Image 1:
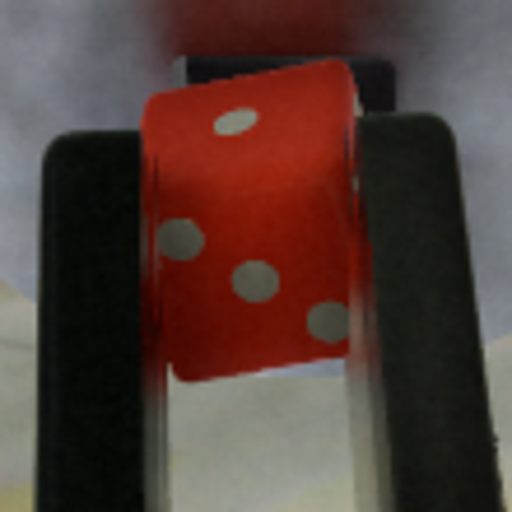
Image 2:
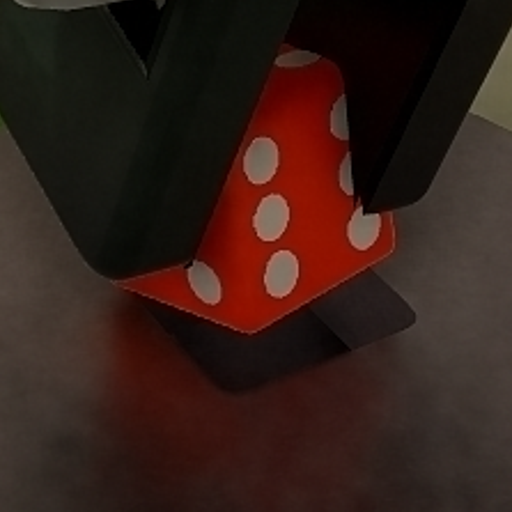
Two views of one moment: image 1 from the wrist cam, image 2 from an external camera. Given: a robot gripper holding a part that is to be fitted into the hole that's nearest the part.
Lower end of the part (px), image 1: (270, 160)
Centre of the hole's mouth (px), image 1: (285, 135)
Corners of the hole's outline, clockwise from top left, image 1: (168, 53), (398, 56), (394, 213), (180, 209)
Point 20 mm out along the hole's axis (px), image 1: (273, 357)
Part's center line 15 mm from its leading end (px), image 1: (255, 276)
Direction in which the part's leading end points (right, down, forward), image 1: [0.06, -0.35, 0.93]
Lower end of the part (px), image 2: (250, 271)
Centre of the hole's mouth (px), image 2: (261, 290)
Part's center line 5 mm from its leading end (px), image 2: (238, 207)
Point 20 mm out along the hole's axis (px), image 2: (262, 60)
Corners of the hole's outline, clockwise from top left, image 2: (105, 262), (292, 194), (426, 321), (225, 400)
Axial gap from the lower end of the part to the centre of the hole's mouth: 0.23 cm
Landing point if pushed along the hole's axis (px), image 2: (250, 296)
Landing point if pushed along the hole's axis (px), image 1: (271, 137)
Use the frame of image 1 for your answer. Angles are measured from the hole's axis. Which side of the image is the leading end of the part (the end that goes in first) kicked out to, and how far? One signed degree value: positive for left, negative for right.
-2°
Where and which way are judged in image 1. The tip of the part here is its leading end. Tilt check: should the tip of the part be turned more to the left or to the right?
left
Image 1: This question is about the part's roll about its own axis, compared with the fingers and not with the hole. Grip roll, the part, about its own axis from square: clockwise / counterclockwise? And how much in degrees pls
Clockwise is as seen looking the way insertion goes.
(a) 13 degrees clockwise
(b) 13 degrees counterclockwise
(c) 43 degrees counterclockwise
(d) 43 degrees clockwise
b
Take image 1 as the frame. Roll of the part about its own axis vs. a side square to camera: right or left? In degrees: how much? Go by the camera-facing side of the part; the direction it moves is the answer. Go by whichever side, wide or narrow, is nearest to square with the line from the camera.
Left, 20 degrees
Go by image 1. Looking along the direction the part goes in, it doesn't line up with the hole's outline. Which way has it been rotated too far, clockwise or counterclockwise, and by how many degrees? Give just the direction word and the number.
counterclockwise 14
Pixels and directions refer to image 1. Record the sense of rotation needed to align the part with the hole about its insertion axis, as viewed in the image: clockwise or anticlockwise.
clockwise
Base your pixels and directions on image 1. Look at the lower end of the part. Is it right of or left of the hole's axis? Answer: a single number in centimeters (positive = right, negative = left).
-0.10
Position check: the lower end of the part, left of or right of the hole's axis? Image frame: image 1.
Left
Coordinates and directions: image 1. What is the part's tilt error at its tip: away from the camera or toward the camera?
The tip is off by 16° away from the camera.
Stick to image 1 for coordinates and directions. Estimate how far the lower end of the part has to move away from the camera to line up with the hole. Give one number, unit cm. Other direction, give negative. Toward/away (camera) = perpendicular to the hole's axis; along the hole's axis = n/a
-0.03
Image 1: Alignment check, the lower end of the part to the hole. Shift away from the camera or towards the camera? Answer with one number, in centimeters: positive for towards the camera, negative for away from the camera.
+0.03
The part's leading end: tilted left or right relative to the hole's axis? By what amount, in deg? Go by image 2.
Right, 10 degrees
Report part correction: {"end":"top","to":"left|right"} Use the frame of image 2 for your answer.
{"end":"top","to":"right"}
